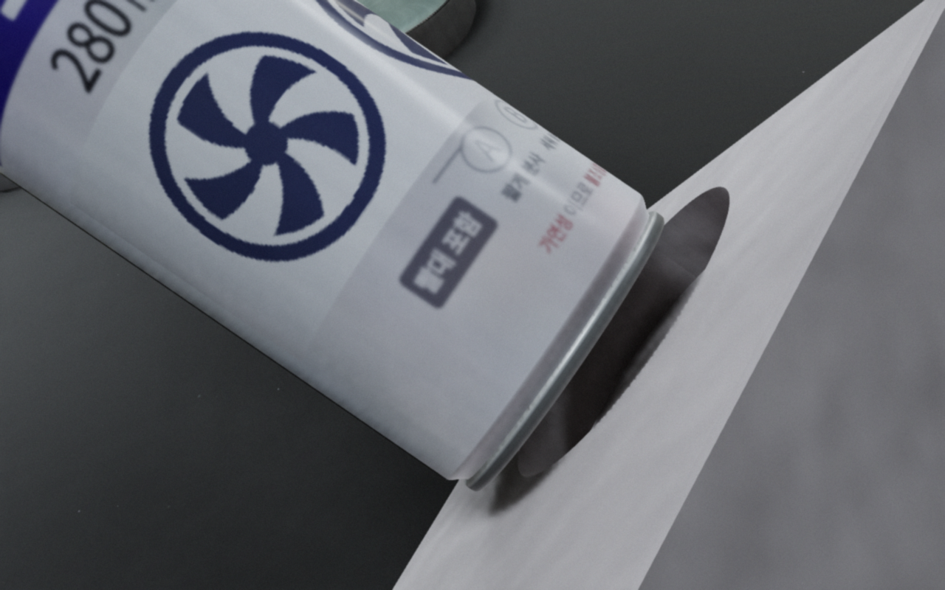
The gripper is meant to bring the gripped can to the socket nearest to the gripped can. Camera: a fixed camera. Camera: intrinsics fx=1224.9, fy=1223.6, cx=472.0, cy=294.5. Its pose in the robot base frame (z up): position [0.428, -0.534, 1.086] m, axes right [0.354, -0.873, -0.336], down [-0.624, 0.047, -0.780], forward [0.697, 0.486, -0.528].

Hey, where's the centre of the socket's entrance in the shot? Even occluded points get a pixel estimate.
(618, 329)

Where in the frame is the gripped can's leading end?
(570, 355)

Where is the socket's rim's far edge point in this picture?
(591, 314)

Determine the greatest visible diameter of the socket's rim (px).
352 px

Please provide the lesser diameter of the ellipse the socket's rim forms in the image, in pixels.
73 px

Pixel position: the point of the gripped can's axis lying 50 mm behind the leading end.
(336, 195)

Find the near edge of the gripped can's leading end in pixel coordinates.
(580, 367)

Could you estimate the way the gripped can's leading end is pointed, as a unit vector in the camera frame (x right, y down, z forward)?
[0.83, 0.56, -0.01]

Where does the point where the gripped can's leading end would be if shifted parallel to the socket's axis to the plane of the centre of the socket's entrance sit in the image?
(590, 369)

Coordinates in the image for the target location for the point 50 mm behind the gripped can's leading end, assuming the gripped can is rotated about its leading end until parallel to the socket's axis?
(334, 191)

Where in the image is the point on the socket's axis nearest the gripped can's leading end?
(598, 315)

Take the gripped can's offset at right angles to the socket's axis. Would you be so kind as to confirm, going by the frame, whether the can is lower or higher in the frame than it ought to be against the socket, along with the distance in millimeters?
Lower, 8.6 mm

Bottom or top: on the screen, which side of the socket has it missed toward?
bottom

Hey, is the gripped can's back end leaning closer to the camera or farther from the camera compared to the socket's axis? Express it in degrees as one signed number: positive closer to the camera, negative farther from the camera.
-6

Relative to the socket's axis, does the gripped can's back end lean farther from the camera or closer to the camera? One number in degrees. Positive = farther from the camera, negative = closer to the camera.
6

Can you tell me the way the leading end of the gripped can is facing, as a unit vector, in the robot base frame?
[-0.07, -0.70, -0.71]

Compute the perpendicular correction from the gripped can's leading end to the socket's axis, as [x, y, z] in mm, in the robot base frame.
[5.7, -4.9, 4.1]

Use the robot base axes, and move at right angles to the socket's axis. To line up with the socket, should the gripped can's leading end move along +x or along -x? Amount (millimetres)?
+x, 5.7 mm
